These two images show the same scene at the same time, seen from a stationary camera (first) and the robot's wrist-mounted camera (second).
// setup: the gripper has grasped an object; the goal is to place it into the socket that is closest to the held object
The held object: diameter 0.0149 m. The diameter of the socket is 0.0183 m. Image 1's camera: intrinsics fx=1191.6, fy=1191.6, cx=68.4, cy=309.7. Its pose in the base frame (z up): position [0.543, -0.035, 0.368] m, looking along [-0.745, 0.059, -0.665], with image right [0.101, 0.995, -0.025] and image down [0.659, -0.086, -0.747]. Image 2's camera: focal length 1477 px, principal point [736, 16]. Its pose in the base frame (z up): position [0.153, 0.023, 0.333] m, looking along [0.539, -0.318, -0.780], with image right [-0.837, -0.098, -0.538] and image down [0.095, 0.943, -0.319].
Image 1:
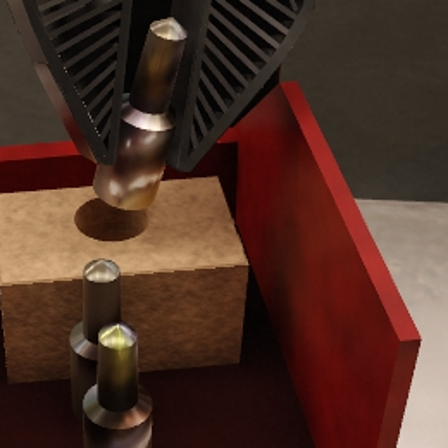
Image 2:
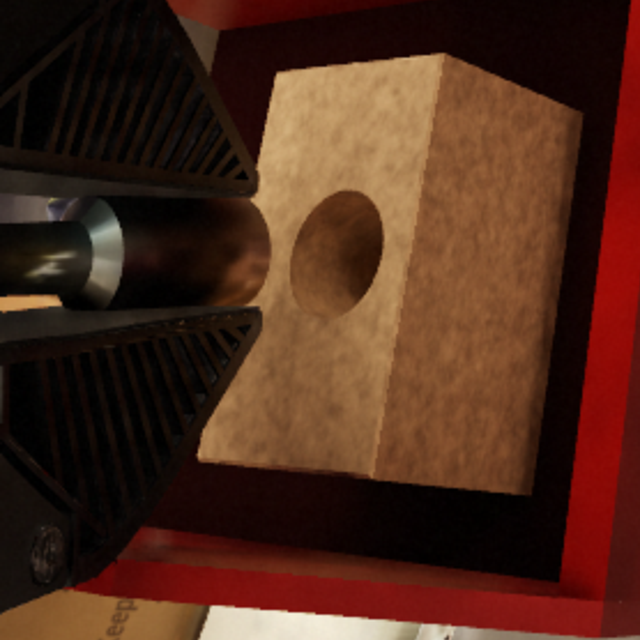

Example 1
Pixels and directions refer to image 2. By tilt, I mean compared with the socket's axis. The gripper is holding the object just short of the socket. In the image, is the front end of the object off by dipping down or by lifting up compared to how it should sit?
up
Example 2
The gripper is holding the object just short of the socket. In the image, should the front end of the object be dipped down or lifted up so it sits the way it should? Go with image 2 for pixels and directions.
down
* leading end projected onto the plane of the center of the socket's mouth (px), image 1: [123, 232]
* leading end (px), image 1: [124, 190]
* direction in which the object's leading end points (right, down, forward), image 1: [-0.19, 0.74, 0.64]
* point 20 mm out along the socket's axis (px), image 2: [219, 224]
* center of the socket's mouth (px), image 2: [335, 254]
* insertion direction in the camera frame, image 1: [0.03, 0.75, 0.66]
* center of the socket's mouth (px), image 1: [112, 218]
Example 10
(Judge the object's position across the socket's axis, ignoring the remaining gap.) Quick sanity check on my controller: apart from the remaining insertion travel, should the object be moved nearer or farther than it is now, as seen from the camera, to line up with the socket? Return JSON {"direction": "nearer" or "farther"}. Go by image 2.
{"direction": "nearer"}
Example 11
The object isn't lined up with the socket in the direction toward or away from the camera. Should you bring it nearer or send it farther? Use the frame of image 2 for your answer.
Nearer
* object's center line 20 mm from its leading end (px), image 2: [99, 256]
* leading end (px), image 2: [234, 252]
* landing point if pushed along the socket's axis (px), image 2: [304, 269]
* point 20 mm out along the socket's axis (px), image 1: [112, 149]
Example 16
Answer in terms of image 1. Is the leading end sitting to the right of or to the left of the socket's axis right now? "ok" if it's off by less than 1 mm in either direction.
right
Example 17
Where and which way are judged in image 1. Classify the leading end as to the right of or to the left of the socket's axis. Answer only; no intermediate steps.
right
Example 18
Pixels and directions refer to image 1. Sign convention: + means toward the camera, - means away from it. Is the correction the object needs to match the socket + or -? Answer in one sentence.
The correction is -.
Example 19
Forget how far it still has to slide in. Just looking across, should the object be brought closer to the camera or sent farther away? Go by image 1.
farther away
